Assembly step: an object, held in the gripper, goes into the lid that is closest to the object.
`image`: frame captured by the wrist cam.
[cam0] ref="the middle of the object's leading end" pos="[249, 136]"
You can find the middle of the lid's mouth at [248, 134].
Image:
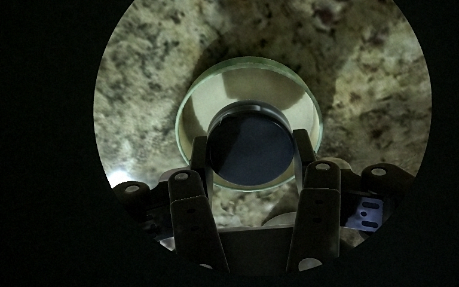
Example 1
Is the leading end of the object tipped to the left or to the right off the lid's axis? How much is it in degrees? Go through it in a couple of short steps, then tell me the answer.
Leading end at [249, 136]
10 mm back along its center line: [249, 148]
If it were straight, that would be at [249, 148]
The difference has a component of 0.1 px to the right
At about 2.19 px/mm, that's 0.1 / 2.19 = 0.0 mm
Its tail end leans asin(0.0 / 10) = 0° that way
Answer: 0°

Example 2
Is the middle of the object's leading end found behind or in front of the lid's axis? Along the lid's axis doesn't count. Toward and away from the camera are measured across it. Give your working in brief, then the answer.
Leading end at [249, 136], lid at [248, 134]
Gap along the axis ≈ 8.4 mm
Pushed straight in, it lands at [248, 127]
Its miss has a component of 6.6 px toward the viewer
Scale that way ≈ 1.73 px/mm
Offset = 6.6 / 1.73 = 3.8 mm
Answer: in front

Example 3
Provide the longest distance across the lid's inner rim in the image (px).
142 px

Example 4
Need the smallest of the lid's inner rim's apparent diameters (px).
121 px

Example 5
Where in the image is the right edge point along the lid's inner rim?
[319, 131]

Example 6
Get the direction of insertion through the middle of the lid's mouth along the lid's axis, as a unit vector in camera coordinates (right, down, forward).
[0.02, -0.53, 0.85]

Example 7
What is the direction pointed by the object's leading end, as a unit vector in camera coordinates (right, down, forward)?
[0.01, -0.55, 0.83]

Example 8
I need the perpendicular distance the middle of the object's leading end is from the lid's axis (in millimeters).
3.8 mm
